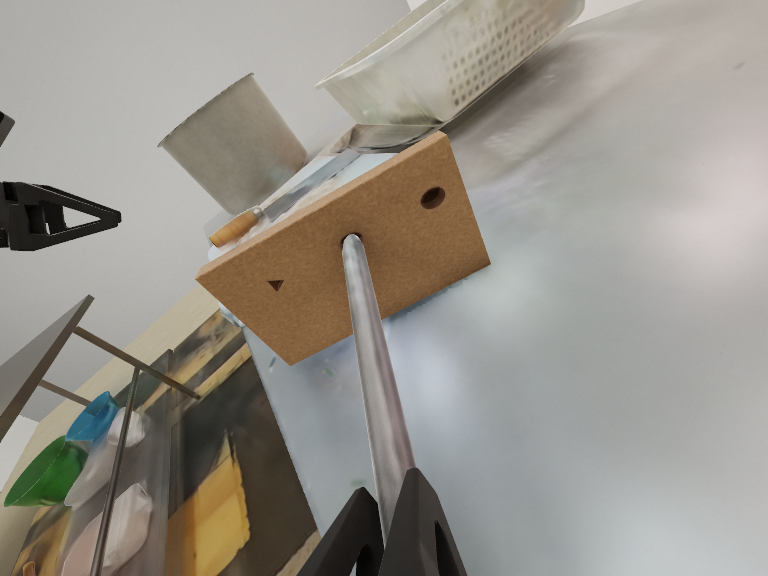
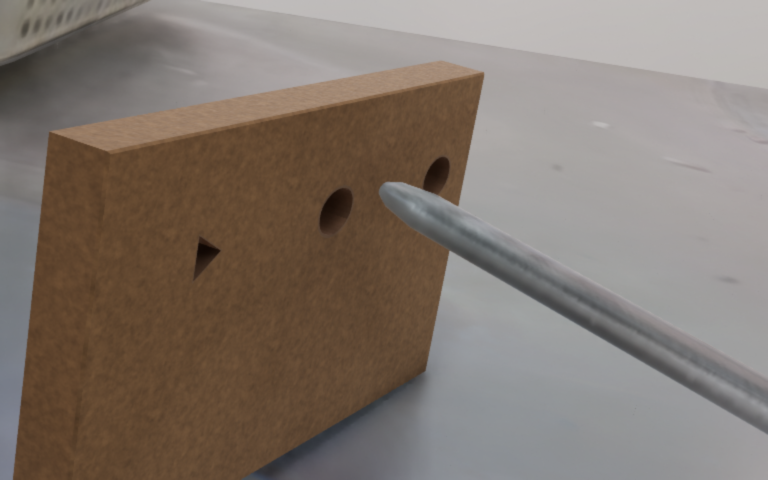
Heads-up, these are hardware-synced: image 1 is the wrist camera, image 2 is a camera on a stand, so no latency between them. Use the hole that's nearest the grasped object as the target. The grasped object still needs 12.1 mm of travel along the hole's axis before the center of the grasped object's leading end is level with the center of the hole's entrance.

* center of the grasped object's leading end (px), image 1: [350, 237]
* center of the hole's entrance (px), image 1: [351, 242]
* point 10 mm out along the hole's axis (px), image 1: [353, 249]
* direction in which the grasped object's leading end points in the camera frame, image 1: [-0.19, -0.69, 0.69]
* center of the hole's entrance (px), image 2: [336, 211]
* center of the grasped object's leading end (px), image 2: [384, 188]
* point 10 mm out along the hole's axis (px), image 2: [366, 221]
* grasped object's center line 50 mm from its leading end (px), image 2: [532, 271]
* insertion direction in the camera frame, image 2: [-0.86, -0.29, 0.42]
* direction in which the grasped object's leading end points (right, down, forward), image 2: [-0.79, -0.46, 0.42]
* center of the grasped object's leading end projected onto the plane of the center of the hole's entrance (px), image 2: [347, 176]
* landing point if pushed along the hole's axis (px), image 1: [348, 229]
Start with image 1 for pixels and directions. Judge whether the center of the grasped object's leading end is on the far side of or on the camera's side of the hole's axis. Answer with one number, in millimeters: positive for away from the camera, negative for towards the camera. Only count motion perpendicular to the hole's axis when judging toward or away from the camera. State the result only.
-10
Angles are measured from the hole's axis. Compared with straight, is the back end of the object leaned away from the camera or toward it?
Away from the camera
